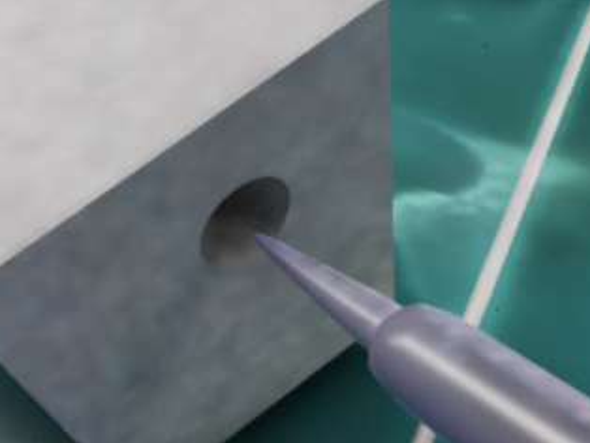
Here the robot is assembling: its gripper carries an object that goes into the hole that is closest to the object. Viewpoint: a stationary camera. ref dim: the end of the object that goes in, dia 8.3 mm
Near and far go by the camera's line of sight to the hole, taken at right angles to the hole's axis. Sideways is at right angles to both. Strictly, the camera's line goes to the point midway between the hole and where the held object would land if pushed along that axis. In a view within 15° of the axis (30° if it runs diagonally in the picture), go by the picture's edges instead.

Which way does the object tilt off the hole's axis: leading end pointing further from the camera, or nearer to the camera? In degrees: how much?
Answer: further, 14°
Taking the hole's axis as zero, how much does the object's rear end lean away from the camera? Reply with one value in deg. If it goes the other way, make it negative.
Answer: -14
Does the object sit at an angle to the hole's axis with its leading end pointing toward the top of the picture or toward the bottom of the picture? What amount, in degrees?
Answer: down, 5°
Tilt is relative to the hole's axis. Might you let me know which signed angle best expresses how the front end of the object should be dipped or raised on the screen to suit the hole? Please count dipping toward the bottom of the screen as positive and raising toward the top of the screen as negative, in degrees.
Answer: -5°
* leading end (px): (252,233)
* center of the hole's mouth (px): (246,224)
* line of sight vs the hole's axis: 56°
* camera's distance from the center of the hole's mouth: 7.9 cm
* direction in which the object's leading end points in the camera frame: [-0.46, -0.46, 0.76]
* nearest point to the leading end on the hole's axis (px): (253,232)
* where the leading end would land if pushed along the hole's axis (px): (245,226)
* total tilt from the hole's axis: 15°
